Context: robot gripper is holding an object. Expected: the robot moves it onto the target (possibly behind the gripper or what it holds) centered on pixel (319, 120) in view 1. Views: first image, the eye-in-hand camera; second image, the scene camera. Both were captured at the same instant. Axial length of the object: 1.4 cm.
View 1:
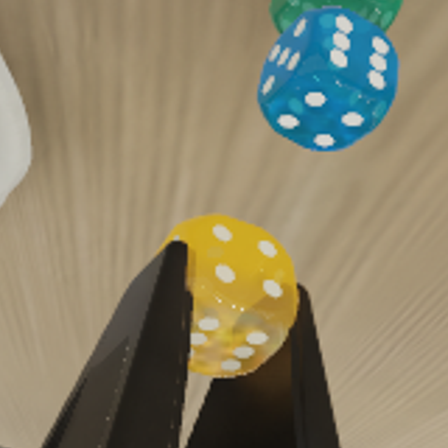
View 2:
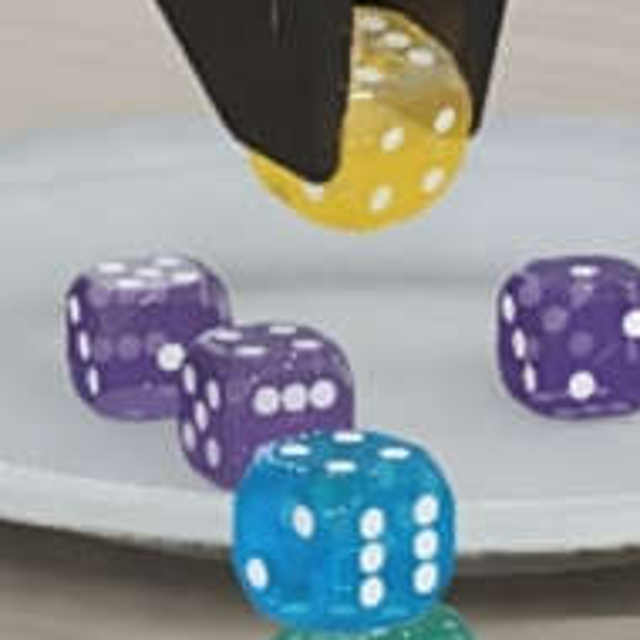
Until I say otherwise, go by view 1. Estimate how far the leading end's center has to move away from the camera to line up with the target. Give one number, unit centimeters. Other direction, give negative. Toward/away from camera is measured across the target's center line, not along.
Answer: -0.4

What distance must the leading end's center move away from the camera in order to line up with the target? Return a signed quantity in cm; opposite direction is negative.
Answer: -0.4

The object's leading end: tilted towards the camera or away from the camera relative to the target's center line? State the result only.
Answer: Away

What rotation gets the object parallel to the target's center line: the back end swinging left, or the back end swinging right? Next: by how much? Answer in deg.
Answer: Left, 13°
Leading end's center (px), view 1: (215, 251)
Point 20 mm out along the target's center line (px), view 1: (298, 252)
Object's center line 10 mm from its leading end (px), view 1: (218, 316)
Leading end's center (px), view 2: (344, 189)
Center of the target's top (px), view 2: (345, 451)
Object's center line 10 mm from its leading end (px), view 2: (362, 89)
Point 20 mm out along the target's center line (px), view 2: (348, 220)
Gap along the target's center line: 2.0 cm
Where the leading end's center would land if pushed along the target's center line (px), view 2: (341, 414)
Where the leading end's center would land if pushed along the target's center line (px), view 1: (243, 128)

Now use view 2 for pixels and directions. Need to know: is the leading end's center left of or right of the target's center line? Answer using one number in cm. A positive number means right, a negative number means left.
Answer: 0.0
